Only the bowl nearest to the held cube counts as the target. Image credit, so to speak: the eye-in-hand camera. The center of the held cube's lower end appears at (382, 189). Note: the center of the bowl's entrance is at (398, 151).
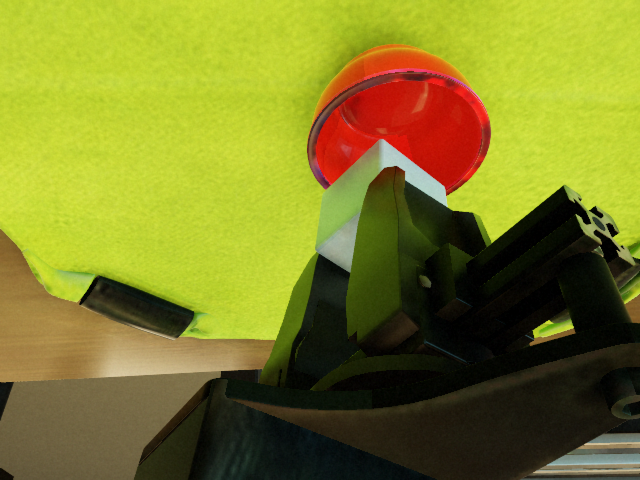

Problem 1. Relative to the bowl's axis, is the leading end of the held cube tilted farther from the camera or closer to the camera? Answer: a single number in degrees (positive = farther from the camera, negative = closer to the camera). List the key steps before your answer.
If it were straight, the held cube would be seen about 46° from end-on
It's seen about 37° from end-on
Its tail end leans 46 - 37 = 9° closer to the camera, so its leading end points farther from the camera
Final answer: 9
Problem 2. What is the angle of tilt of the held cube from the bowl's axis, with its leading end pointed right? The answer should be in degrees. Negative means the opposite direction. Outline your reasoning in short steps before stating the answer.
Leading end at (382, 189)
10 mm back along its center line: (382, 213)
If it were straight, that would be at (385, 217)
The difference has a component of 2.8 px left
At about 3.91 px/mm, that's 2.8 / 3.91 = 0.7 mm
Its tail end leans asin(0.7 / 10) = 4° that way, so its leading end points right
Final answer: 4
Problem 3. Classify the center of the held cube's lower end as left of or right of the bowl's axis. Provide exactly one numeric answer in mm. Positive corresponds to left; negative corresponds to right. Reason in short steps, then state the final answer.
Leading end at (382, 189), bowl at (398, 151)
Gap along the axis ≈ 3.7 mm
Pushed straight in, it lands at (381, 179)
Its miss has a component of 20.7 px left
Scale that way ≈ 3.79 px/mm
Offset = 20.7 / 3.79 = 5.5 mm
Final answer: 5.5
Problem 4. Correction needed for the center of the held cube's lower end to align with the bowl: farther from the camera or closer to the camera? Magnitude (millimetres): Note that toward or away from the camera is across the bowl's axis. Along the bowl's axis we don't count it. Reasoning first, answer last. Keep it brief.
Leading end at (382, 189), bowl at (398, 151)
Gap along the axis ≈ 3.7 mm
Pushed straight in, it lands at (381, 179)
Its miss has a component of 25.7 px farther from the camera
Scale that way ≈ 2.71 px/mm
Offset = 25.7 / 2.71 = 9.5 mm
Final answer: Closer, 9.5 mm
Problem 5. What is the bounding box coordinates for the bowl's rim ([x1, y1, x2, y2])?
[316, 81, 481, 206]
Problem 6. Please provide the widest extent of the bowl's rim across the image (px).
167 px
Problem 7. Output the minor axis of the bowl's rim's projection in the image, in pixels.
122 px
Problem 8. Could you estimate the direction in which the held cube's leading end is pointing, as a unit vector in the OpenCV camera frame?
[0.09, -0.67, 0.74]
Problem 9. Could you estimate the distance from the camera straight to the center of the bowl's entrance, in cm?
14.6 cm
